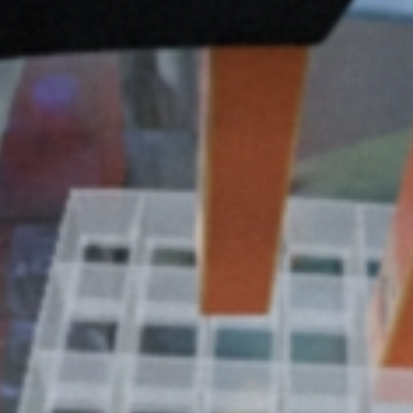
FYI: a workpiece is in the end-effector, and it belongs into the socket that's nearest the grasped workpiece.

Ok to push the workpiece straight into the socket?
No. Twist the workpiece 7 deg clockwise, as seen from its tail end. Shift the workpiece 2.8 mm right and 2.5 mm towards the camera. Then slide it straight in.
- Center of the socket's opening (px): (245, 314)
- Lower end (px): (231, 275)
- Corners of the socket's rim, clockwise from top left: (210, 271), (284, 275), (283, 362), (203, 357)
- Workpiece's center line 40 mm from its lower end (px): (248, 76)
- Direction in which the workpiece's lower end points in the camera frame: [-0.08, 0.53, 0.84]
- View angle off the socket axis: 38 deg
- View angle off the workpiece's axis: 40 deg
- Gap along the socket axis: 7.1 mm
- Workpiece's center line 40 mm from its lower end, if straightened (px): (242, 73)
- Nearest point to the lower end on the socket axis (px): (247, 288)
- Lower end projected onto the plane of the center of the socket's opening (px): (229, 302)
